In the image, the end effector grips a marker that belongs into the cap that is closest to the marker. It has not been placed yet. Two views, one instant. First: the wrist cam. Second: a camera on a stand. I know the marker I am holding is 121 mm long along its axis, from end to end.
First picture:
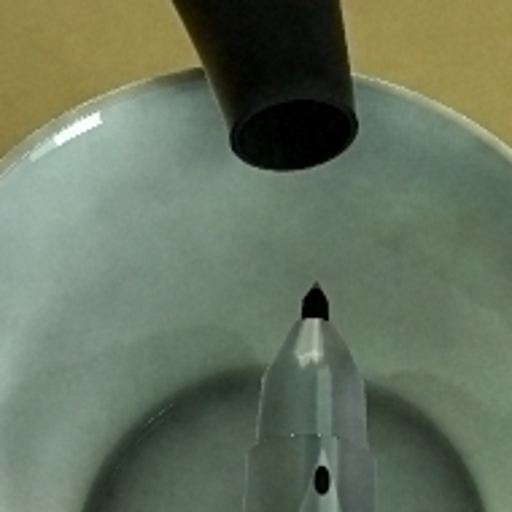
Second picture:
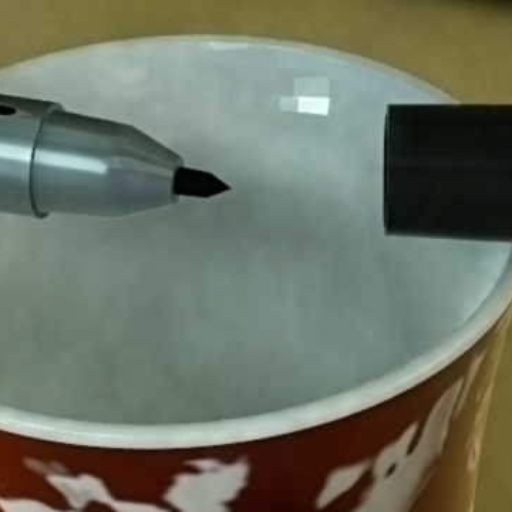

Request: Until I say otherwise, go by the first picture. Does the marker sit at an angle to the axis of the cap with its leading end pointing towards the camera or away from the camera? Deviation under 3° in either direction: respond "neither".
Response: Away

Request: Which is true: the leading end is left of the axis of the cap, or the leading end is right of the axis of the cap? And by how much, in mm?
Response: Left, 0.3 mm

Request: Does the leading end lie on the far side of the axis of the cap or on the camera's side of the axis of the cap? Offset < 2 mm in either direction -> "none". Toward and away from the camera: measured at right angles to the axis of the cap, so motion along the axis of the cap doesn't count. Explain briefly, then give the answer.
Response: The first picture: leading end at (316, 280), cap at (294, 135)
The second picture: leading end at (232, 188), cap at (386, 170)
Let g be the gap along the axis, d the offset away from the first picture's camera, and s the offset to the right in the first picture
s ≈ -0.3 mm
In the first picture it looks 16.9 mm out along the axis: 0.83 g + 0.56 d = 16.9
In the second picture it looks 2.2 mm across the axis (down is positive): 0.89 d + 0.46 s = 2.2
Solving: g = 18.6 mm, d = 2.6 mm
Final answer: Far side

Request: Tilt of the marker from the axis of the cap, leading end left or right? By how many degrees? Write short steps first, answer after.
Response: Leading end at (316, 280)
20 mm back along its center line: (312, 429)
If it were straight, that would be at (341, 432)
The difference has a component of 28.2 px left
At about 8.54 px/mm, that's 28.2 / 8.54 = 3.3 mm
Its tail end leans asin(3.3 / 20) = 9° that way, so its leading end points right
Final answer: Right, 9°
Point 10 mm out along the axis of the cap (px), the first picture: (306, 205)
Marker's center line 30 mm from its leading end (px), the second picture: (6, 154)
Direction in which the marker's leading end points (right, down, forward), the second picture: [0.95, 0.17, -0.27]
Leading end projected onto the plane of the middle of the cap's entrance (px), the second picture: (385, 189)
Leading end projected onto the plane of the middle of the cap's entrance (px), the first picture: (294, 148)

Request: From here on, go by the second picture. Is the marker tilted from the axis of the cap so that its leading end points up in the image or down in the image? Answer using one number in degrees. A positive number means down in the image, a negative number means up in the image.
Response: 8

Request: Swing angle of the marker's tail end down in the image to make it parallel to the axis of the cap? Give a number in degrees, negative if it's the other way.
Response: 8
